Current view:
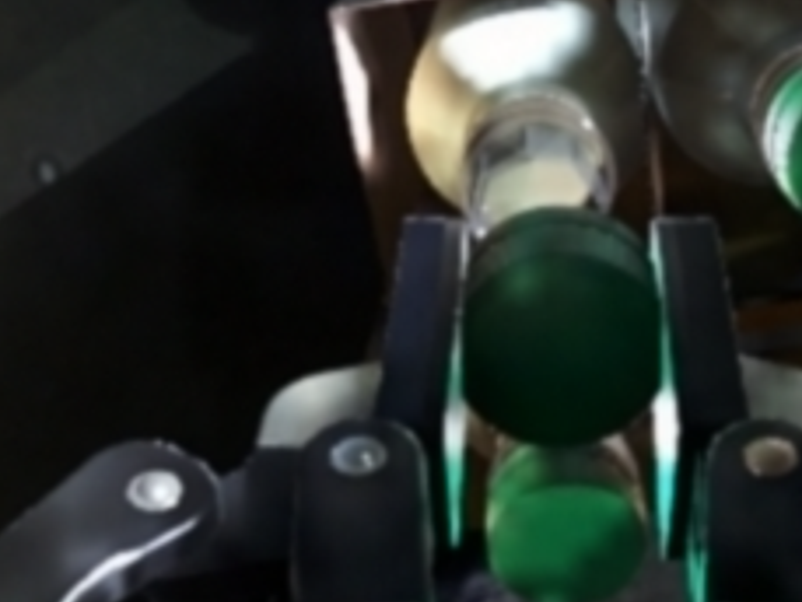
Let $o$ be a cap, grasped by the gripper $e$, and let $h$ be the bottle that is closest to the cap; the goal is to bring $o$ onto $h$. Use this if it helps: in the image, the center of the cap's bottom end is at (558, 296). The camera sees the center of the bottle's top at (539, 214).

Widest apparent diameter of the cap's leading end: 202 px
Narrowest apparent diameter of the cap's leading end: 179 px
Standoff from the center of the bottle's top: 28.8 mm
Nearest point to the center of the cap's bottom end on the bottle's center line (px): (544, 285)
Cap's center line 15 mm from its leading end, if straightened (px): (563, 344)
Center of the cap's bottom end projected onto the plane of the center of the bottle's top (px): (551, 225)
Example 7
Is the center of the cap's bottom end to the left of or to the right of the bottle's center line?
Right
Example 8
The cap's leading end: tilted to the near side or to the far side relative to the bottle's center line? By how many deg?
Near side, 2°
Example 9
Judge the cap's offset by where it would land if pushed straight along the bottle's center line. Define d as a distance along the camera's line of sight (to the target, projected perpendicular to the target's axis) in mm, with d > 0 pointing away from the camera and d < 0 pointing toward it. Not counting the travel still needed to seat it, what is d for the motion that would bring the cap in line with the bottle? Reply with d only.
-1.7
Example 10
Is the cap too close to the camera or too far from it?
Too far
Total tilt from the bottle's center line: 3°
